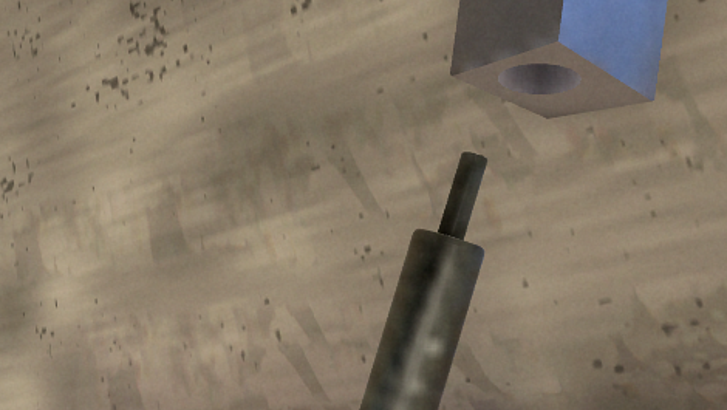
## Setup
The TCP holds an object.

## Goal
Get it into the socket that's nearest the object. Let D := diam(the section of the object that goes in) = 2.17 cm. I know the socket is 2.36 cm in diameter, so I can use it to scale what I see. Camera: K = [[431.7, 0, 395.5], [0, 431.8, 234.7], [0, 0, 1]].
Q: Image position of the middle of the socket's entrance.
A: x=538, y=80

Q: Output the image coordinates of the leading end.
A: x=474, y=156

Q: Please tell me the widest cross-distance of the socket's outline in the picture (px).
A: 83 px

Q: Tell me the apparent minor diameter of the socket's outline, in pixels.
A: 31 px

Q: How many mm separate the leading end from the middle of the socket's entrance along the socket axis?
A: 25.3 mm

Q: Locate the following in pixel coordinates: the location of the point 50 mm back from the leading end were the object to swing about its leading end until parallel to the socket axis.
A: x=452, y=324

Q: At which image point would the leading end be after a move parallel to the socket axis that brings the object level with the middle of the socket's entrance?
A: x=486, y=71

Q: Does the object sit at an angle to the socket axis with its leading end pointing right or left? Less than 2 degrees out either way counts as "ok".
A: right

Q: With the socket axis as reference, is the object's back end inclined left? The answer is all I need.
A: yes

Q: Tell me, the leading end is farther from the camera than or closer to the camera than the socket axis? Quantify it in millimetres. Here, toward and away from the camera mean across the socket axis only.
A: closer, 4.9 mm
